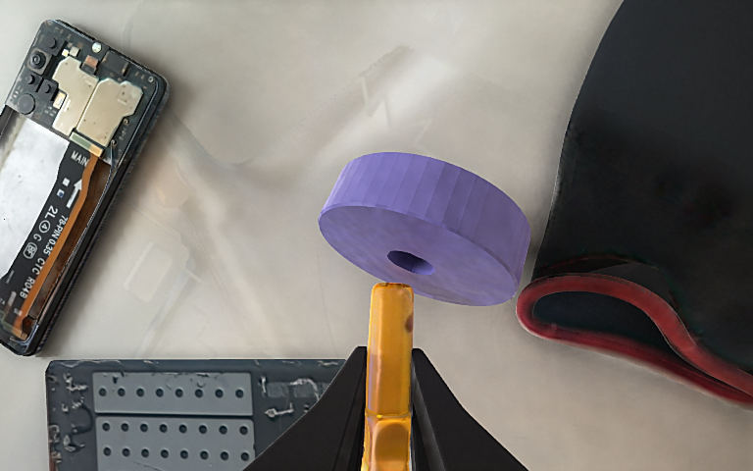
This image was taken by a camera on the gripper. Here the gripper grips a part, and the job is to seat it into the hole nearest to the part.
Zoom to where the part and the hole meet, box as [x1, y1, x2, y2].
[270, 201, 540, 471]
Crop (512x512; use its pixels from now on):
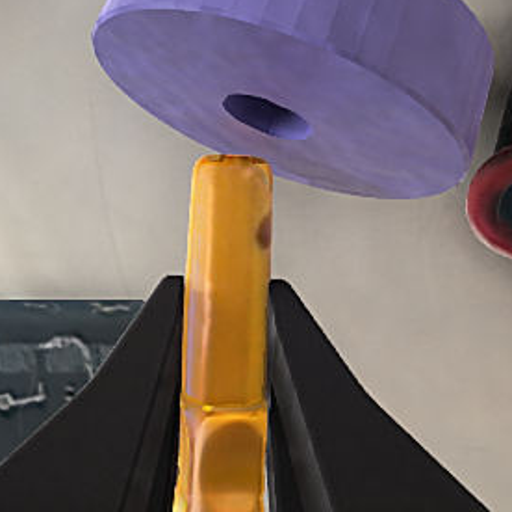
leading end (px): (233, 154)
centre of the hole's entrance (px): (266, 117)
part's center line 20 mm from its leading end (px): (227, 287)
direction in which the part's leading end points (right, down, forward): [0.05, -0.99, 0.16]
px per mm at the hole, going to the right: 7.1
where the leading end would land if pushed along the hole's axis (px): (240, 135)

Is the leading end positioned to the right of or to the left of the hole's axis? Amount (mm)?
left, 2.7 mm

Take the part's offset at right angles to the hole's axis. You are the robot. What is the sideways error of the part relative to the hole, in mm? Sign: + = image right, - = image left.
-2.7 mm

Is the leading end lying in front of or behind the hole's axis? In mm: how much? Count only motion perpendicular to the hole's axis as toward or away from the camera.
behind, 12.0 mm

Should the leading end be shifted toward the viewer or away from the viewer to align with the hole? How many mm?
toward, 12.0 mm

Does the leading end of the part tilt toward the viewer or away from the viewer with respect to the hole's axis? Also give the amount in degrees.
toward, 14°

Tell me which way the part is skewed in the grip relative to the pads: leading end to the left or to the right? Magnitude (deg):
right, 1°

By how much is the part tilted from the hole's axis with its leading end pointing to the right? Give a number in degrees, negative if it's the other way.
-19

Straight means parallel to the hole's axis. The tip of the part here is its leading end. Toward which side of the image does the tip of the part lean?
Left
